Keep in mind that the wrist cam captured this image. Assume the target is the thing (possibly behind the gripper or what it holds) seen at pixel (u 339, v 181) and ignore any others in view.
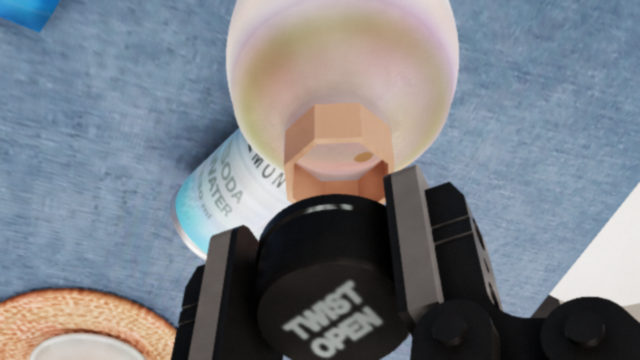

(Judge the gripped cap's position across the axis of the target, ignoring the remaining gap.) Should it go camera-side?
No.

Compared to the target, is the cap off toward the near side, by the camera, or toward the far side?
Toward the near side, 2.8 mm.

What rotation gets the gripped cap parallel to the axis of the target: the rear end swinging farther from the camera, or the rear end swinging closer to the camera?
Farther

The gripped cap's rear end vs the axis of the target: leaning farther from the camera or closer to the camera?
Closer

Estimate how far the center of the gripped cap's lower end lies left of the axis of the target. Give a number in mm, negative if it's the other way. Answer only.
1.1

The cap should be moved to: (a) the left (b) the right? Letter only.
b
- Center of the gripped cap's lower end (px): (337, 256)
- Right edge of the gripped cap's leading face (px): (417, 254)
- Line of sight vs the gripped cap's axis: 44°
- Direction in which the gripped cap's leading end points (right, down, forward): [0.02, -0.61, 0.79]
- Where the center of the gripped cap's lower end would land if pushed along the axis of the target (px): (334, 172)
